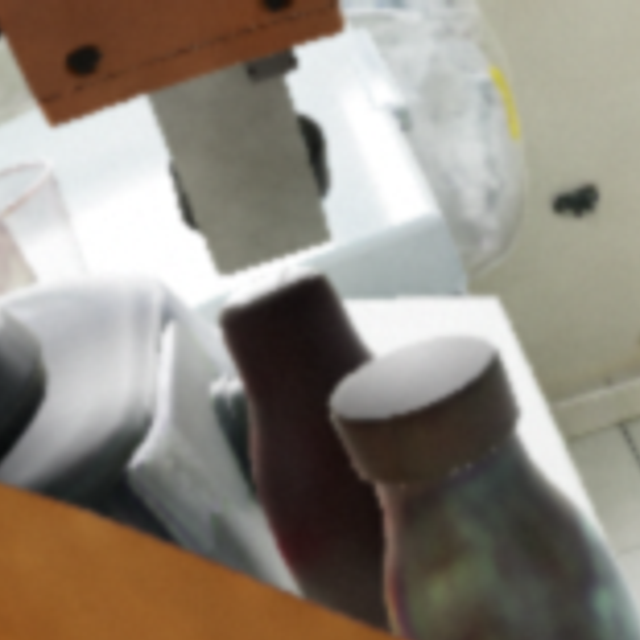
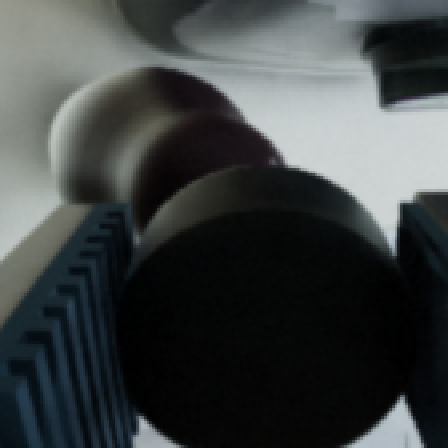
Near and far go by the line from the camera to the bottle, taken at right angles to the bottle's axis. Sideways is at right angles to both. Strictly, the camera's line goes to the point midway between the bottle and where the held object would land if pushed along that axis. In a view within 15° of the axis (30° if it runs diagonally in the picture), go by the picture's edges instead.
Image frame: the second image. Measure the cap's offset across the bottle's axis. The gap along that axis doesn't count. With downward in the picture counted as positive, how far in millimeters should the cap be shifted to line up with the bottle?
-6 mm
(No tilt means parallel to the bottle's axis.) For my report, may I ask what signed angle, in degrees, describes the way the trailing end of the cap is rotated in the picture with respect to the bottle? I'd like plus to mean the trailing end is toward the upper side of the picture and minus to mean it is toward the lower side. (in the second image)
-12°
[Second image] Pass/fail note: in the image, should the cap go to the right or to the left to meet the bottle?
To the right
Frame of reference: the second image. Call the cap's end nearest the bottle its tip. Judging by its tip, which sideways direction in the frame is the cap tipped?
Right
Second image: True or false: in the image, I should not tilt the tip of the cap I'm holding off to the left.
False
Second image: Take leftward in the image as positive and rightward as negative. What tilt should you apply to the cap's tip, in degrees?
18°
